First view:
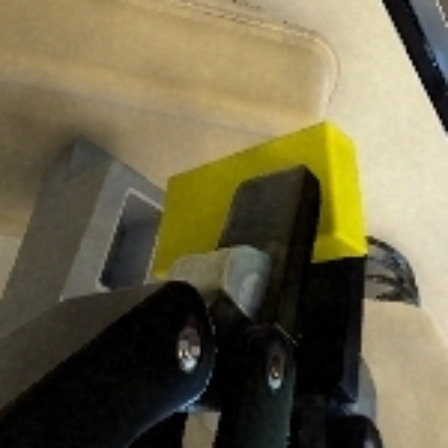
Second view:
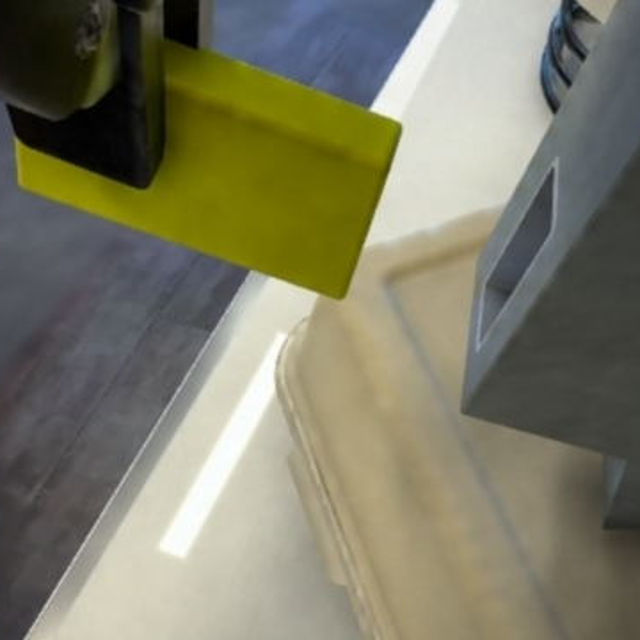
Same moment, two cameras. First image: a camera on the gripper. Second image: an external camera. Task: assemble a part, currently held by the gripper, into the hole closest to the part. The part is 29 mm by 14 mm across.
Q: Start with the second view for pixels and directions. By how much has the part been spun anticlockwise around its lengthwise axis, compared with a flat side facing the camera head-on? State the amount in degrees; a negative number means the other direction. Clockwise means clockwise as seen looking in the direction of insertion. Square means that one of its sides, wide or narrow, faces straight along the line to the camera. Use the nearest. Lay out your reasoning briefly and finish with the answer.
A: Across its leading end, its midline runs from [351, 280] to [399, 143]
Square to the camera, that would run from [345, 299] to [402, 131]
So it's rolled about 36° clockwise
=> -36
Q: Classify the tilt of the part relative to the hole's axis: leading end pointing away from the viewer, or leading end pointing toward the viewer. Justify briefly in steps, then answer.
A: Leading end at [373, 217]
30 mm back along its center line: [201, 154]
If it were straight, that would be at [197, 163]
The difference has a component of 1.5 px away from the viewer
At about 0.99 px/mm, that's 1.5 / 0.99 = 1.5 mm
Its tail end leans asin(1.5 / 30) = 3° that way, so its leading end points toward the viewer
=> Toward
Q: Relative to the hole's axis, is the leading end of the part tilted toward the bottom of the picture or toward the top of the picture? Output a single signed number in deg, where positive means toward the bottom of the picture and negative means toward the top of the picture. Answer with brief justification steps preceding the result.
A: Leading end at [373, 217]
30 mm back along its center line: [201, 154]
If it were straight, that would be at [197, 163]
The difference has a component of 9.2 px toward the top of the picture
At about 6.33 px/mm, that's 9.2 / 6.33 = 1.5 mm
Its tail end leans asin(1.5 / 30) = 3° that way, so its leading end points toward the bottom of the picture
=> 3
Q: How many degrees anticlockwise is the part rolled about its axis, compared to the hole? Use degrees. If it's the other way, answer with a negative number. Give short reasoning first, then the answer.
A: Across its leading end, its midline runs from [351, 280] to [399, 143]
Matched to the hole, that would run from [353, 273] to [396, 149]
So it's rolled about 7° anticlockwise
=> 7
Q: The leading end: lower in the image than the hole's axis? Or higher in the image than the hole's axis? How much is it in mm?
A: Lower, 0.1 mm
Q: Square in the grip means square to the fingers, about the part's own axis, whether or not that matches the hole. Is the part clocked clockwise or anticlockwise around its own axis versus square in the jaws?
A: Anticlockwise
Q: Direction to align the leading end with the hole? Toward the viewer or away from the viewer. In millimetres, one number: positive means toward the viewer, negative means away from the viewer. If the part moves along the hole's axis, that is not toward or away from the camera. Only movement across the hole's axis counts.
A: -4.2
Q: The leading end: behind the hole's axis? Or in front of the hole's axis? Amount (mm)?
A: In front, 4.2 mm
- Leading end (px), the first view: [175, 230]
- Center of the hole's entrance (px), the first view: [133, 244]
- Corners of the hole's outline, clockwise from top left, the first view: [129, 190], [163, 212], [138, 303], [97, 282]
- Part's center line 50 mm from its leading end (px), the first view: [317, 191]
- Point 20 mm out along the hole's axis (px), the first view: [171, 231]
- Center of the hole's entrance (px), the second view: [514, 260]
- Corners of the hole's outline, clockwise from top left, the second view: [554, 162], [551, 231], [478, 347], [485, 283]
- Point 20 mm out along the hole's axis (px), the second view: [407, 227]
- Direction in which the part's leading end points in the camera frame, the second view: [0.94, 0.32, 0.10]
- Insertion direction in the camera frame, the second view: [0.96, 0.26, 0.13]
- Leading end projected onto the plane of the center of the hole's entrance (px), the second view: [519, 262]
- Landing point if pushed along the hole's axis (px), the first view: [124, 248]
